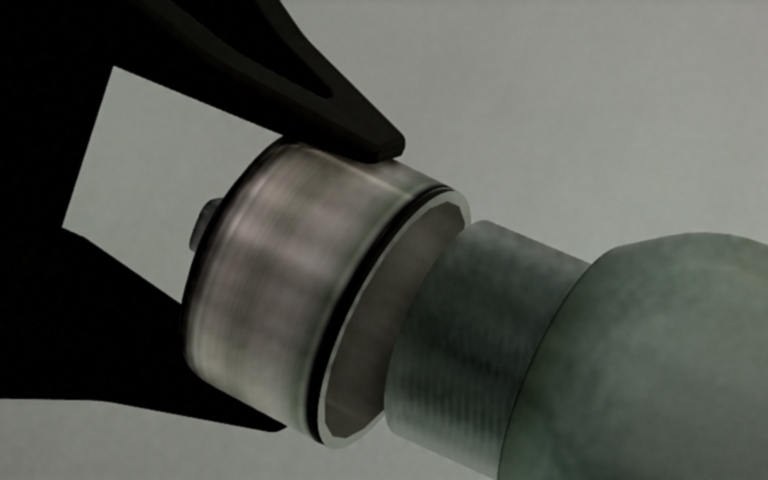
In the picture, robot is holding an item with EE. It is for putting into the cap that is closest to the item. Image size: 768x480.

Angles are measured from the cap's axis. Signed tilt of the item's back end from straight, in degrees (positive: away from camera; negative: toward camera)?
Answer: -2.7°

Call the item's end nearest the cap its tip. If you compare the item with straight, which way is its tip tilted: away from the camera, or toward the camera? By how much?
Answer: Away from the camera, 2.7 degrees

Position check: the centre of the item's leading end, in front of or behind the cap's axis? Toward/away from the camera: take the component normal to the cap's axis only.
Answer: behind

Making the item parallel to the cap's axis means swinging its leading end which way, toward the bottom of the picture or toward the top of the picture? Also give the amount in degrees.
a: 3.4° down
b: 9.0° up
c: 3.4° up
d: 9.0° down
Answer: c

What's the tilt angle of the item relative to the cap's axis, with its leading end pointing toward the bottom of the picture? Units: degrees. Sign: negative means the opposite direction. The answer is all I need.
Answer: 3.4
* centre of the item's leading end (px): [444, 328]
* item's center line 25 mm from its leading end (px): [566, 382]
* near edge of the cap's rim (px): [357, 301]
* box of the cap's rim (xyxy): [324, 202, 465, 437]
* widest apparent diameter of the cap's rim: 261 px
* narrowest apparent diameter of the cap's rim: 81 px
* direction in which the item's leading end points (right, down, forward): [-0.85, -0.37, 0.37]
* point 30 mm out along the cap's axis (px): [540, 395]
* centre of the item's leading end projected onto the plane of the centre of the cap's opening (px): [411, 311]
